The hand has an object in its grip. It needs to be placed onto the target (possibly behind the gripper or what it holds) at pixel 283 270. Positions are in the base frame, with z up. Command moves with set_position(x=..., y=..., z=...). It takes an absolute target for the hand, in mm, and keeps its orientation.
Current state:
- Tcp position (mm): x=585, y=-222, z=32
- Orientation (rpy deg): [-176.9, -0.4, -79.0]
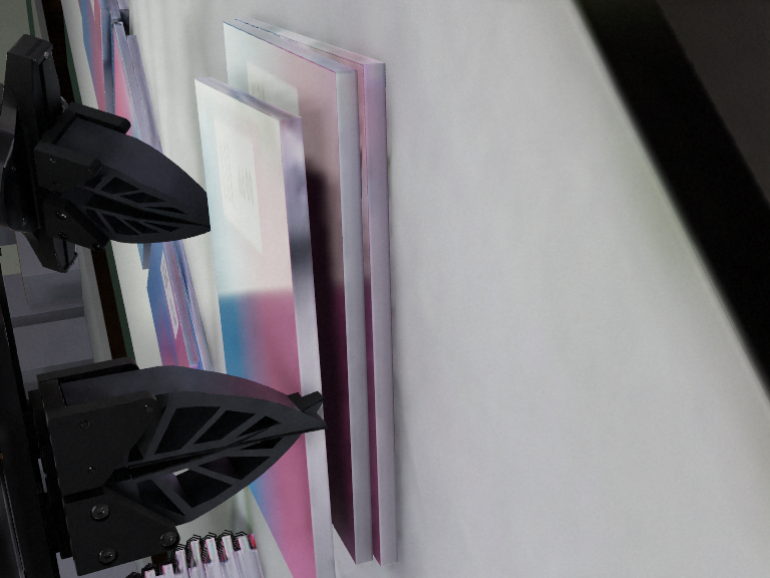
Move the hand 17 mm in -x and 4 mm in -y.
set_position(x=568, y=-226, z=32)
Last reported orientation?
[-176.9, -0.4, -79.0]
